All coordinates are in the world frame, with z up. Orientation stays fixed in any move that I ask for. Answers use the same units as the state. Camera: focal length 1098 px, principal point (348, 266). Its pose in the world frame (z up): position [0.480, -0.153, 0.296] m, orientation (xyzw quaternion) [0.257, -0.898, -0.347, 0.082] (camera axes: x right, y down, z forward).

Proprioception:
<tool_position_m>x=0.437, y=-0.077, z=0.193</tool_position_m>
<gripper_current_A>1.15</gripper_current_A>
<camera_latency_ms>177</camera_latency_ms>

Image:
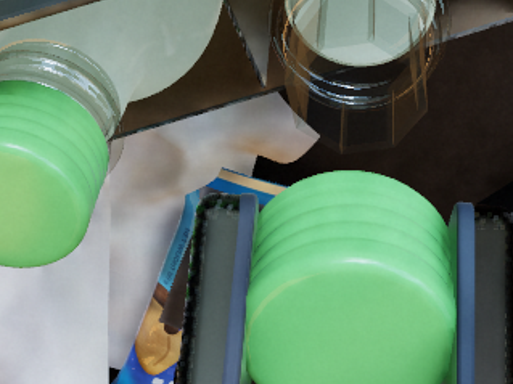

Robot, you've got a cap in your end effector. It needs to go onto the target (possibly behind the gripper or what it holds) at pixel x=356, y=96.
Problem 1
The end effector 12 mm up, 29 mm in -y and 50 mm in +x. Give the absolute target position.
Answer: x=0.487, y=-0.106, z=0.205
